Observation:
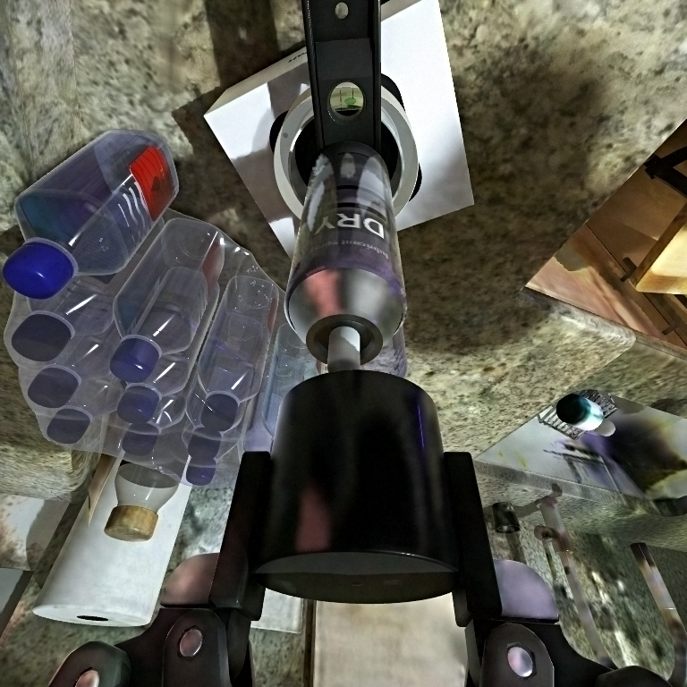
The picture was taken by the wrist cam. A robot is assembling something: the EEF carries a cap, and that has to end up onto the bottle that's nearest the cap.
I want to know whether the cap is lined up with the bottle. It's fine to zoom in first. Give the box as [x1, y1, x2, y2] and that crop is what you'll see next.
[260, 280, 500, 520]
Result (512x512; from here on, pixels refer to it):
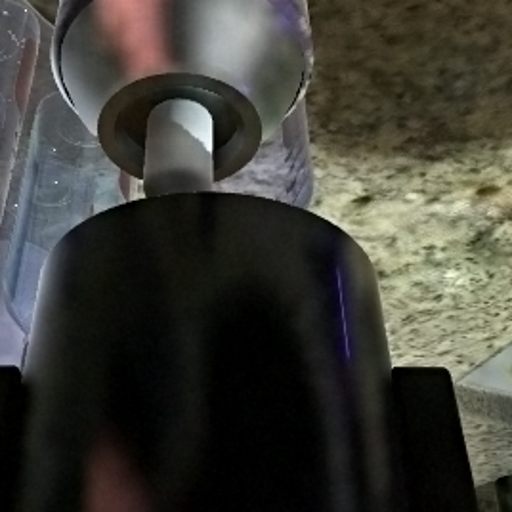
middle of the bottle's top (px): [178, 193]
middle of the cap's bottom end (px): [207, 298]
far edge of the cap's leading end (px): [204, 379]
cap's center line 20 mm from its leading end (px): [206, 424]
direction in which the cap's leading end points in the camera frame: [0.03, -0.72, 0.70]
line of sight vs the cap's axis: 57 deg
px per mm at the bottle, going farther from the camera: 3.8
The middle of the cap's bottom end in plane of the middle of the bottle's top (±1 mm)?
no
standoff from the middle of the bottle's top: 19.7 mm
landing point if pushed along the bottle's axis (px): [206, 199]
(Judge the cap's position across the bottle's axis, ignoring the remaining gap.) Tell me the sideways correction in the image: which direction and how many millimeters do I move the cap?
Left, 4.9 mm
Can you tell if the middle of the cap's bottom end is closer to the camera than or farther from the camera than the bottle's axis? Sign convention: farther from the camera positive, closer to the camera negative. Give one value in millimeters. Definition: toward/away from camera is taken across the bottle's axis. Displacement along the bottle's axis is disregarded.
1.5
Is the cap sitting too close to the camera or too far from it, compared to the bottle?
Too far
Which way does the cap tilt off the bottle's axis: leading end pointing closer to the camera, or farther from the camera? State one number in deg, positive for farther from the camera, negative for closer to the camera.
1
